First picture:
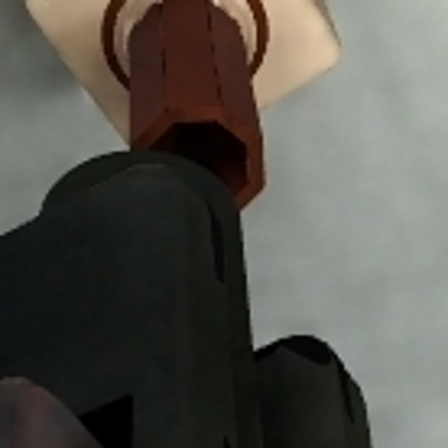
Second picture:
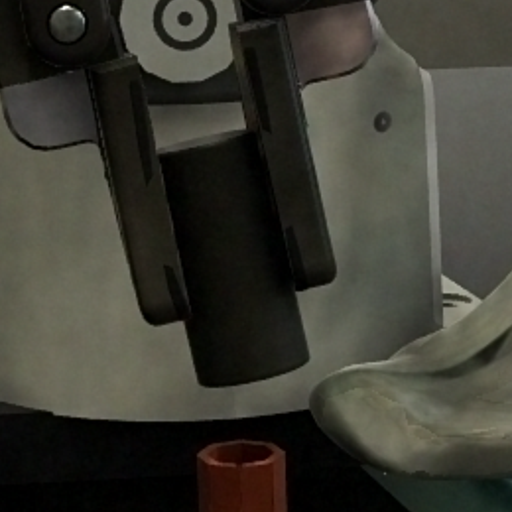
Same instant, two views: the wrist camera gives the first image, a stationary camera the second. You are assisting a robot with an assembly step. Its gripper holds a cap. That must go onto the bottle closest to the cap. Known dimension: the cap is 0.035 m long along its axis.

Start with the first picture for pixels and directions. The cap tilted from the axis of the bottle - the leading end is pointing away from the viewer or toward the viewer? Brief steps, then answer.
If it were straight, the cap would be seen about 29° from end-on
It's seen about 41° from end-on
Its tail end leans 41 - 29 = 12° away from the viewer, so its leading end points toward the viewer
Final answer: toward
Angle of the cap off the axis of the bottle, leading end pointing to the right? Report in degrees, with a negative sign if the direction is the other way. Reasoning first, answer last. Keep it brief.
Leading end at (139,226)
10 mm back along its center line: (140,311)
If it were straight, that would be at (140,289)
The difference has a component of 1.7 px to the left
At about 12.95 px/mm, that's 1.7 / 12.95 = 0.1 mm
Its tail end leans asin(0.1 / 10) = 1° that way, so its leading end points to the right
Final answer: 1
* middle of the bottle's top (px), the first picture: (197,167)
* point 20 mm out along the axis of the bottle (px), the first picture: (208,283)
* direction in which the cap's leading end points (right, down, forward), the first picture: [0.04, -0.56, 0.83]
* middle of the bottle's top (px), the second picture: (240,453)
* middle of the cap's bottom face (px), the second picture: (254,371)
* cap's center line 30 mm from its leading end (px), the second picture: (208,172)
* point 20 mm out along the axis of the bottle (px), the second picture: (236,320)
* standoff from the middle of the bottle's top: 10.9 mm
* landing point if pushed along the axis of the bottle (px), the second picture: (256,442)
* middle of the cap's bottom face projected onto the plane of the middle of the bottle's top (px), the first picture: (138,167)
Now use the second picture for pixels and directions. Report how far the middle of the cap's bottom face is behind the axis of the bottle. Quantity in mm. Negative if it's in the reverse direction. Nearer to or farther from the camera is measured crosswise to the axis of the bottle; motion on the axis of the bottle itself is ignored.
4.7
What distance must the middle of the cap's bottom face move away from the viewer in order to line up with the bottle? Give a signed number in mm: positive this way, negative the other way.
-4.7
